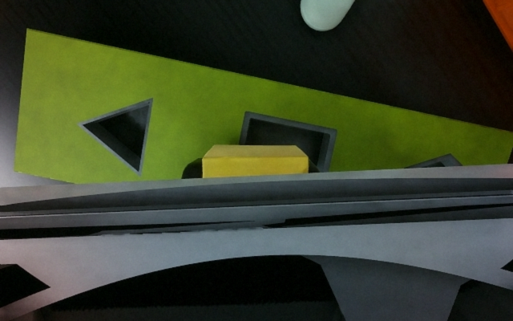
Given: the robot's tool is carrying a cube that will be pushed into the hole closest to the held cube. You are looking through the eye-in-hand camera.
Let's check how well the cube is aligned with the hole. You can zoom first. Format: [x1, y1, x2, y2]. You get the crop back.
[160, 60, 390, 290]
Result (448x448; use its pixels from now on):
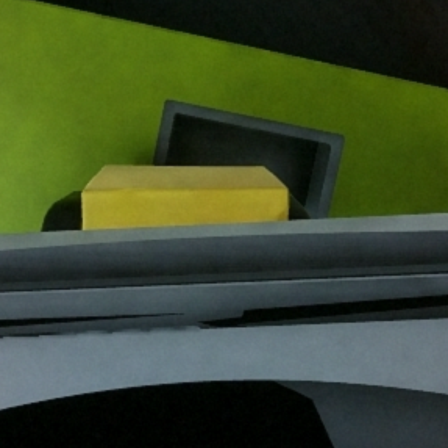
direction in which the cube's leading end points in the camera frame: [-0.01, -0.16, 0.99]
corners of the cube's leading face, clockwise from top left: (103, 164), (268, 165), (264, 320), (105, 319)
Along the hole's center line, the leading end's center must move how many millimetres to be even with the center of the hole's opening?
Can't tell exactly from nearly end-on: about 3 to 20 mm. A side view would settle it.
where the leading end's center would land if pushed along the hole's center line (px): (186, 237)
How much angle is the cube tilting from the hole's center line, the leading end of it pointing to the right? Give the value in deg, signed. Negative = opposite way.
-1.0
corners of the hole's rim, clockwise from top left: (174, 111), (335, 145), (298, 297), (143, 265)
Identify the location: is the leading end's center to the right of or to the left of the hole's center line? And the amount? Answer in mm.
left, 11.2 mm
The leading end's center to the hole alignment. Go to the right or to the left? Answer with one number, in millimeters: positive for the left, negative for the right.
-11.2
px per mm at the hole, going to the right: 4.6
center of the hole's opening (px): (237, 206)
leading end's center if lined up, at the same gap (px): (239, 212)
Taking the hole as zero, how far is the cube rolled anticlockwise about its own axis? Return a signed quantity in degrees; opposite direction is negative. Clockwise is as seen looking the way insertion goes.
11.3
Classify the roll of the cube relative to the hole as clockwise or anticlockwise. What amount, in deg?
anticlockwise, 11.3 degrees
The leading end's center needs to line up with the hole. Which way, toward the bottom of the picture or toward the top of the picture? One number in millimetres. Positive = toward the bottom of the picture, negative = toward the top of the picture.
-6.8
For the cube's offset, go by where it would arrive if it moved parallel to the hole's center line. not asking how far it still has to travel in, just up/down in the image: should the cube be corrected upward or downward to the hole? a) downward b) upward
b
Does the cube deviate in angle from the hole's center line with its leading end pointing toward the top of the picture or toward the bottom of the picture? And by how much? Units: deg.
down, 1.0 degrees
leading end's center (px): (186, 244)
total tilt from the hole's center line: 1.4 degrees
